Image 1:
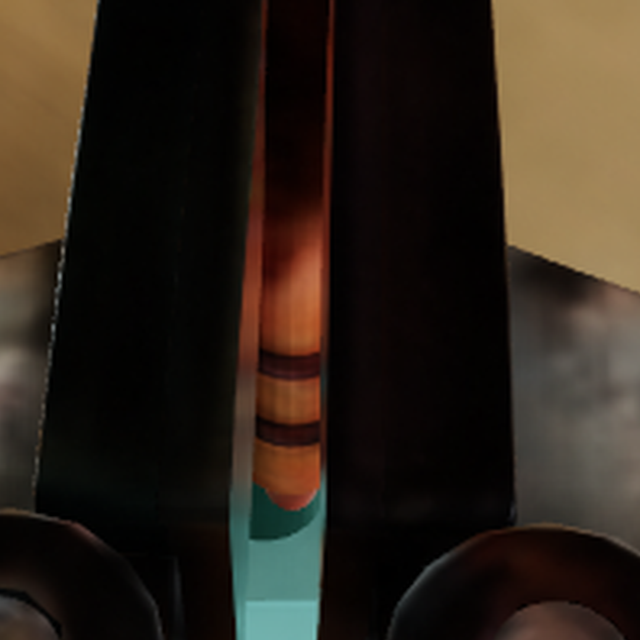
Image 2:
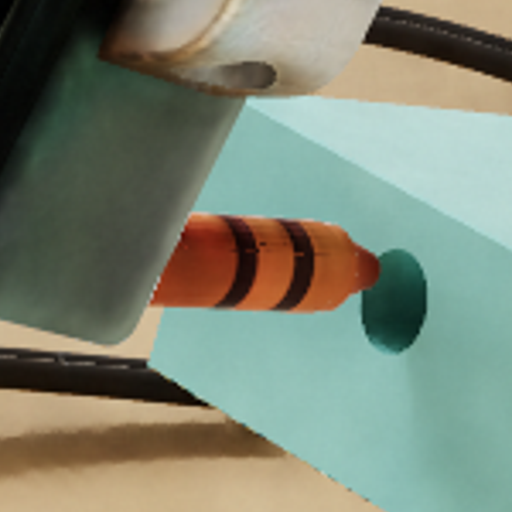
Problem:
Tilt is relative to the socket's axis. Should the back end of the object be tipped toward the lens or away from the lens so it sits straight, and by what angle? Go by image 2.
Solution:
Away from the lens, 3°
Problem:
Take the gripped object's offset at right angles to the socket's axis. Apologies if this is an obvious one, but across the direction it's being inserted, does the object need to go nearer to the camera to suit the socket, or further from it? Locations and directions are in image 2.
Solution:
nearer
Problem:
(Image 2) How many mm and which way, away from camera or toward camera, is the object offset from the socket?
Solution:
1 mm away from the camera.
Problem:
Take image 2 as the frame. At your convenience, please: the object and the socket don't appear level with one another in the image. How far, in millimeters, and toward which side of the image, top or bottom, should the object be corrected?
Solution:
Toward the bottom, 3 mm
